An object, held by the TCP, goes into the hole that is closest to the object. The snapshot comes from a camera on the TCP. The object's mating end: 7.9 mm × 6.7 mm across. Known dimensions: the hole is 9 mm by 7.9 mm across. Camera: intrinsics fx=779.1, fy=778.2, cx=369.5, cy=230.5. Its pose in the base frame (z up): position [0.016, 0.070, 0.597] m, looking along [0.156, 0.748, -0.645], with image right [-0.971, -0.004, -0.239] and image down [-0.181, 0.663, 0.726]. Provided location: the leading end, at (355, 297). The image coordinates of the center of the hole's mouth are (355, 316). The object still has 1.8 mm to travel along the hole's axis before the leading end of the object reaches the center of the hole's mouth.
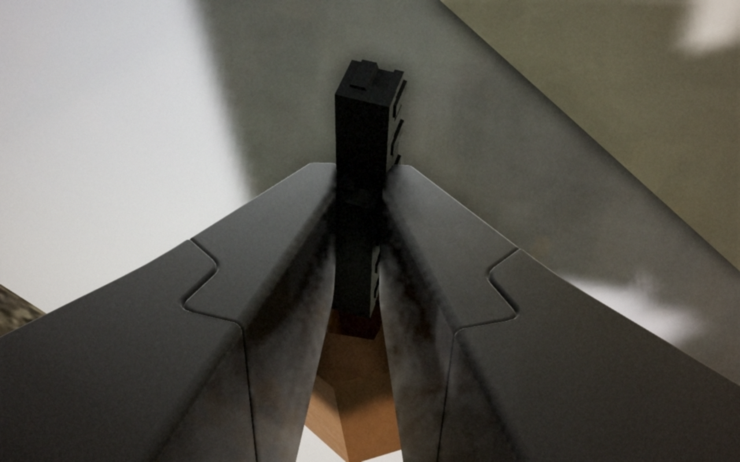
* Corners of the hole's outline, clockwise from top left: (335, 293), (387, 301), (376, 340), (322, 331)
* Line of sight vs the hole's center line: 36.8 degrees
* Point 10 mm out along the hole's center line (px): (349, 277)
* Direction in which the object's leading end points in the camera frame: [-0.02, 0.61, 0.79]
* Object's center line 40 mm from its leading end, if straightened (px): (326, 101)
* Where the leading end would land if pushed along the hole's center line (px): (356, 304)
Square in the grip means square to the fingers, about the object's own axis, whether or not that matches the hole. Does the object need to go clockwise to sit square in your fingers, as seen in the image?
No
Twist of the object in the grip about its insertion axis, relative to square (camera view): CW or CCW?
CW
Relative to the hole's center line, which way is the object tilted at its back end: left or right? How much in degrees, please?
Right, 4.9 degrees
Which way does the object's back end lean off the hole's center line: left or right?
Right
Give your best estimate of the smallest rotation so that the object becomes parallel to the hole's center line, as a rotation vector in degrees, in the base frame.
[4, 0, 7]
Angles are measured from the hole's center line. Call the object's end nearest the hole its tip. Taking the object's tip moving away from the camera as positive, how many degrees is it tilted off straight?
6.1°
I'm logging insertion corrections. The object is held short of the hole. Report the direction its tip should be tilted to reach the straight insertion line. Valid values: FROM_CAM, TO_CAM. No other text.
TO_CAM
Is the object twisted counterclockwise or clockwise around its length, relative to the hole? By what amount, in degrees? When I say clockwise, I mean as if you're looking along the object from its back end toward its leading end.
Clockwise, 3.5 degrees
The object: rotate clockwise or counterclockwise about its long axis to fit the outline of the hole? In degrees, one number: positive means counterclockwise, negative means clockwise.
3.5
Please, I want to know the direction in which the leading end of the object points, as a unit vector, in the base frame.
[0.04, 1.00, -0.07]
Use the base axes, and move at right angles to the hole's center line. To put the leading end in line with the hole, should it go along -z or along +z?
+z
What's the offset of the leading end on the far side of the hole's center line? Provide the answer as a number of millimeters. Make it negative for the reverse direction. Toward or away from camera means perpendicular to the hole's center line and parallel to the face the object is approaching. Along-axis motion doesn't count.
2
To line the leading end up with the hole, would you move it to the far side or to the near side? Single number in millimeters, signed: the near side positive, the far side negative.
2
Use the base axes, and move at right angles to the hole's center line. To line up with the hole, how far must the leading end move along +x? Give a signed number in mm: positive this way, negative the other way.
0
